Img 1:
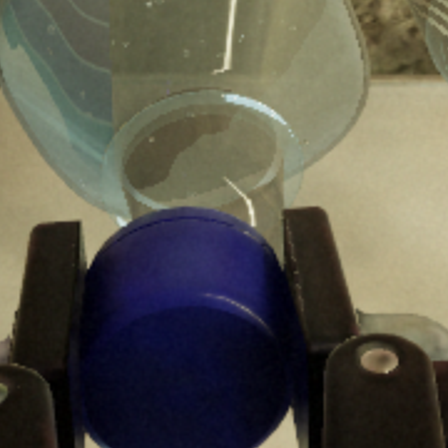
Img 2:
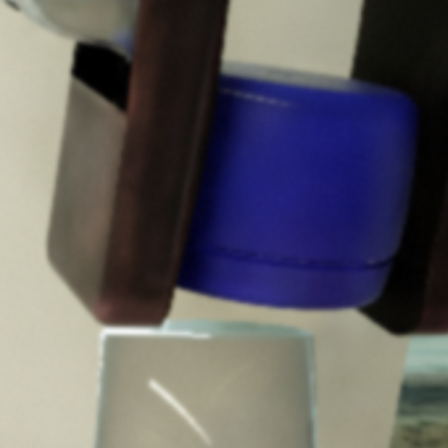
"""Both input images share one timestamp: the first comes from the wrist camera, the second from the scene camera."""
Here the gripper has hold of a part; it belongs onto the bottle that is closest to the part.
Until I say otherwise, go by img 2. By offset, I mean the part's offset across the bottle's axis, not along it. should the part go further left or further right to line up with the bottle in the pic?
further left
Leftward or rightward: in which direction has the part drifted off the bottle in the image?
Rightward
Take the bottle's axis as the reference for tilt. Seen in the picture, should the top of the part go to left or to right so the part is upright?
left
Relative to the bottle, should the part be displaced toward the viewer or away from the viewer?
Toward the viewer
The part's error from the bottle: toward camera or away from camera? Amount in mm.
Away from camera, 2 mm.
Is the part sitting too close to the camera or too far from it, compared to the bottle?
Too far
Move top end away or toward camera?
away
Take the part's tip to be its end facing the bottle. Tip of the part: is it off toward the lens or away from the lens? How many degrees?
Away from the lens, 7.6°
